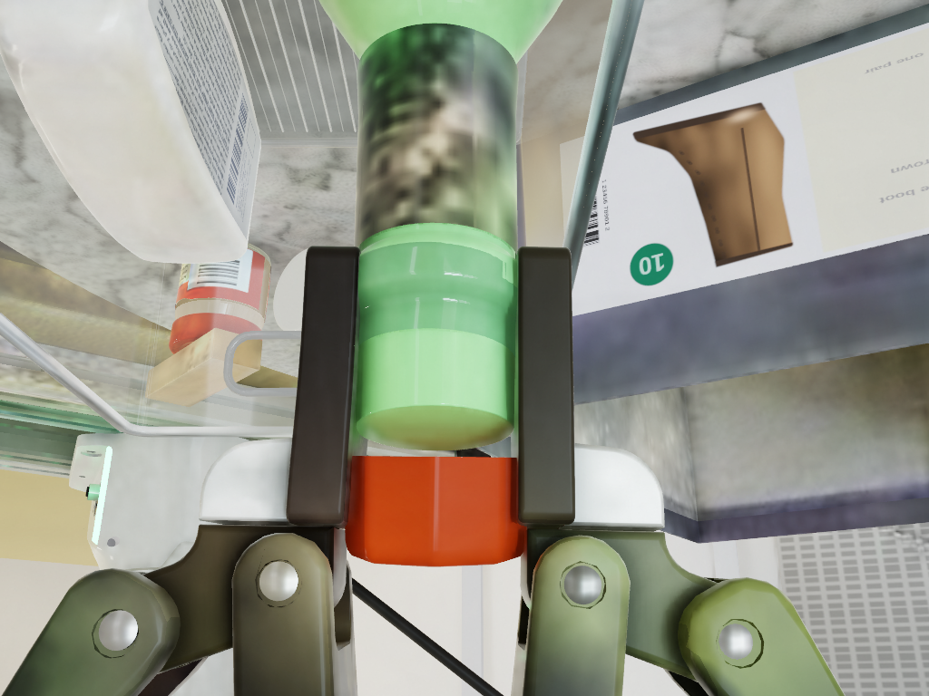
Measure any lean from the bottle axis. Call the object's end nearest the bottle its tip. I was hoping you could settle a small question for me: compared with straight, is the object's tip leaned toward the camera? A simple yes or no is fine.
Yes
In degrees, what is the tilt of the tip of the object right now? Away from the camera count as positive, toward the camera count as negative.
-15°
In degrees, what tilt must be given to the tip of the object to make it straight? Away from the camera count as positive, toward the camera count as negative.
+15°
